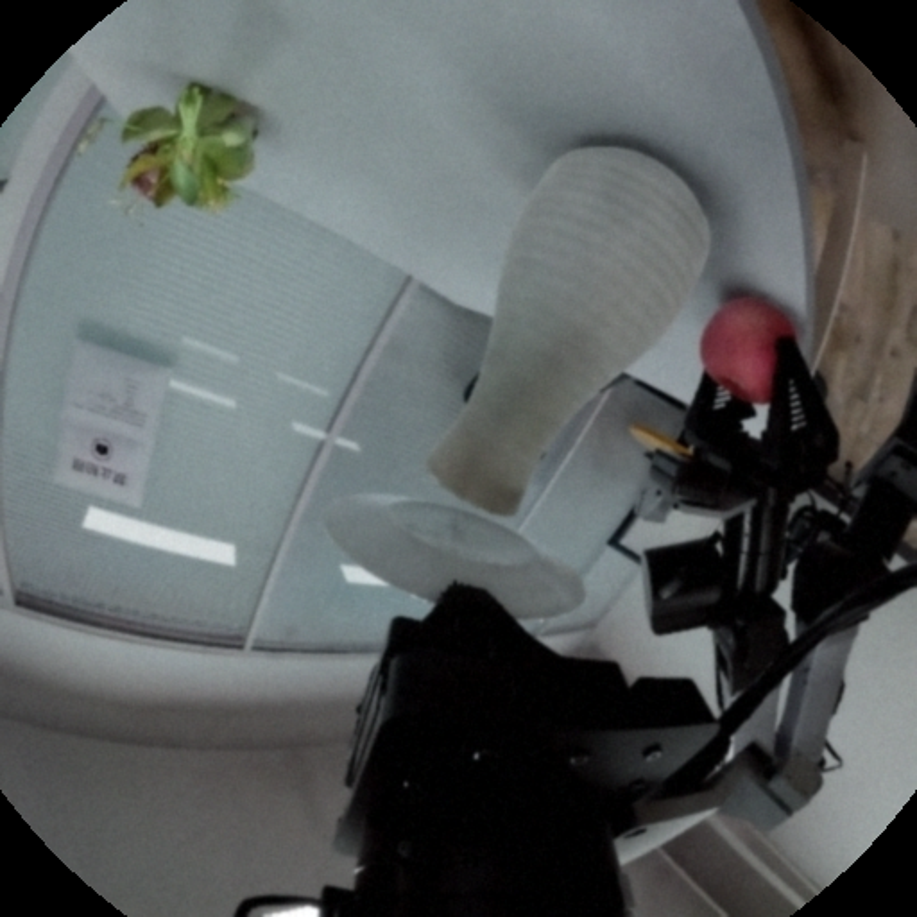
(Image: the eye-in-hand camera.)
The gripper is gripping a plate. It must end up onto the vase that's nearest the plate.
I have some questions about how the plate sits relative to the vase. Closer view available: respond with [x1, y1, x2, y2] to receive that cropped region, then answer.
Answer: [300, 360, 600, 660]
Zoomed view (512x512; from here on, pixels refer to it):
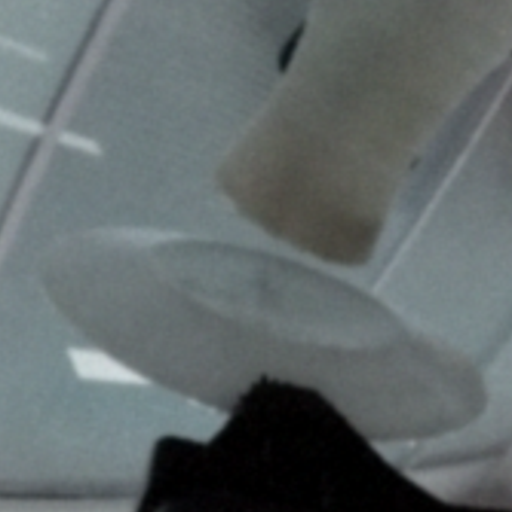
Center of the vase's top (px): (291, 214)
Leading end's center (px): (277, 287)
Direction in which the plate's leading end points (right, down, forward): [0.30, -0.95, -0.11]
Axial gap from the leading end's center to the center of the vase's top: 24.6 mm
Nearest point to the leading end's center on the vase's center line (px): (254, 275)
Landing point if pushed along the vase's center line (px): (315, 228)
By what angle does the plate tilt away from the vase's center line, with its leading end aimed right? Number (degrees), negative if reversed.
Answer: -12.9
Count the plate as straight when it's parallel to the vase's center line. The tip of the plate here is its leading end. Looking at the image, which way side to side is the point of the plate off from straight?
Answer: Left
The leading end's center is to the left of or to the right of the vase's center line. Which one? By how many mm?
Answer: 9.0 mm right
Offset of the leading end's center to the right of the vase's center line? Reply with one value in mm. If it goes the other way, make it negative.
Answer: +9.0
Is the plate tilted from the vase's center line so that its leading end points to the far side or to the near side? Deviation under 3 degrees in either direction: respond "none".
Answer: Far side
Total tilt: 13.9 degrees
